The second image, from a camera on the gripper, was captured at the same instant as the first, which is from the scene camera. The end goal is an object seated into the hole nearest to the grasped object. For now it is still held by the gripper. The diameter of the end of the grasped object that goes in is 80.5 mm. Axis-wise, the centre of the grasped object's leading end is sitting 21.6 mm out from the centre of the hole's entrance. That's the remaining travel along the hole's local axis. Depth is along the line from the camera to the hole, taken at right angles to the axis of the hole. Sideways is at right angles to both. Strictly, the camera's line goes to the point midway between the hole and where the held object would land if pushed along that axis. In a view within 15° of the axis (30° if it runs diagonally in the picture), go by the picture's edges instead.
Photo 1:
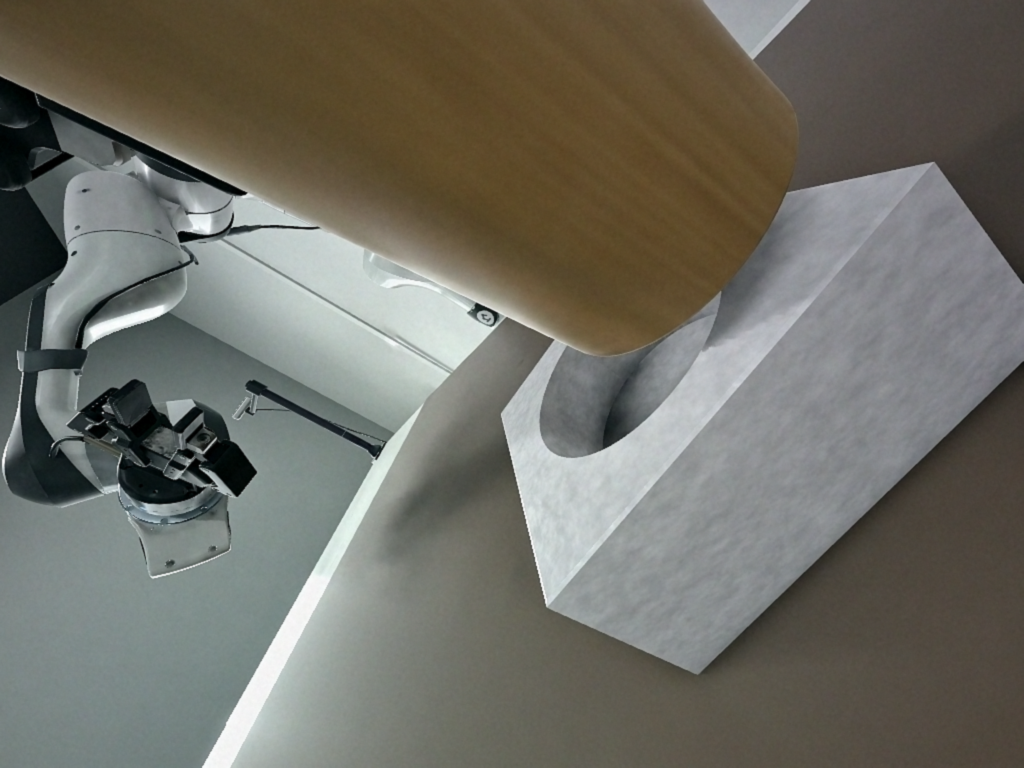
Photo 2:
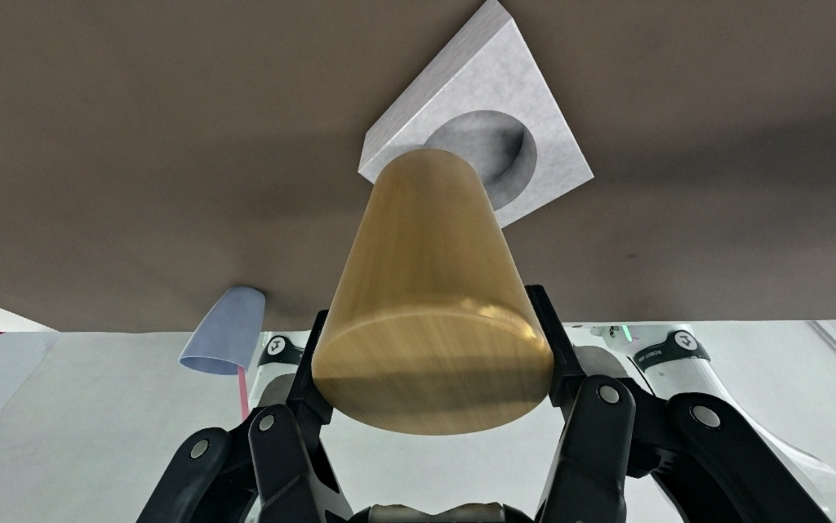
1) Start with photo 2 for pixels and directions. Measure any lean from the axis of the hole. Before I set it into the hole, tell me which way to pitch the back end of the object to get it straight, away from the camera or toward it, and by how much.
Away from the camera by 14°

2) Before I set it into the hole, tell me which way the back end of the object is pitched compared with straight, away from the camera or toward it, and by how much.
Toward the camera by 14°

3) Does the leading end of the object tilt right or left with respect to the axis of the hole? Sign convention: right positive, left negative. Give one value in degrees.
-1

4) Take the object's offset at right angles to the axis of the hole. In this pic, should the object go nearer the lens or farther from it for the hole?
Nearer

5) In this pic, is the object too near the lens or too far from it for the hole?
Too far
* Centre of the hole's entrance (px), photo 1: (611, 351)
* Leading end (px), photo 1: (645, 232)
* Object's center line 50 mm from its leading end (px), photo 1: (501, 128)
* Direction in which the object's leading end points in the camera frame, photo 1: [0.85, 0.33, 0.42]
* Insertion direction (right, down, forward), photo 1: [0.81, 0.52, 0.28]
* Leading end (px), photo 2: (428, 206)
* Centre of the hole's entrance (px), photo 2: (474, 172)
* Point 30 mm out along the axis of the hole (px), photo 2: (480, 199)
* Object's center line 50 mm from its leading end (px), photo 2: (428, 247)
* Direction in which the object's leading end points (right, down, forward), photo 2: [0.02, -0.63, 0.78]
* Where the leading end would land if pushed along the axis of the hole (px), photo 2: (427, 187)
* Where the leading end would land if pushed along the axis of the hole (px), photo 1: (694, 275)

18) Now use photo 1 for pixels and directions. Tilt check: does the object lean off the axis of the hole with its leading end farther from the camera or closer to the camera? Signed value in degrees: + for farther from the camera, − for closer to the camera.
12
